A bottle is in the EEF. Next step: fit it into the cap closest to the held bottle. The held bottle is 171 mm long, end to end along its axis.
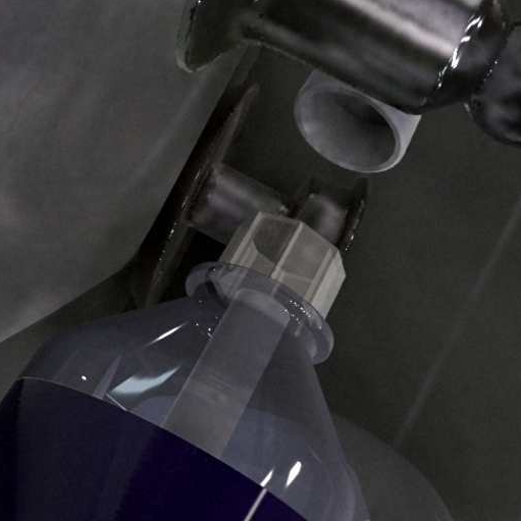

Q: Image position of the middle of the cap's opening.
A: [347, 130]

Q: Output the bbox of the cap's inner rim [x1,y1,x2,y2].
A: [300, 91, 395, 166]

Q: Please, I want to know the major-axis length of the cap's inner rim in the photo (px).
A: 102

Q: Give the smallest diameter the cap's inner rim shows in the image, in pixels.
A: 64

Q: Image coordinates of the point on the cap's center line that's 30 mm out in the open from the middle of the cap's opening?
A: [279, 249]

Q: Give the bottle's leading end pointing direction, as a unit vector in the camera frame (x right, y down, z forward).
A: [0.42, -0.75, 0.51]

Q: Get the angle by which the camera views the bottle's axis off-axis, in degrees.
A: 62

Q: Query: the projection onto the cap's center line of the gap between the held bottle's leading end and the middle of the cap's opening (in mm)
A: 34.5

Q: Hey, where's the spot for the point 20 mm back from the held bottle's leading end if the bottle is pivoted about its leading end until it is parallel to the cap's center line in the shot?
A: [233, 357]

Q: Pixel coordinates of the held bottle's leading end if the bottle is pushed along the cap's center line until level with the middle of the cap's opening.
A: [373, 103]

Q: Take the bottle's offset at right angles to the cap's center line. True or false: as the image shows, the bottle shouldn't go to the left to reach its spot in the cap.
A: False

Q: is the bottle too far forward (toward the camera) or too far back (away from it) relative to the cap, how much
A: too far forward, 10.6 mm

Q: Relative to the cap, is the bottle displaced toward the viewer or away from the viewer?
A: Toward the viewer
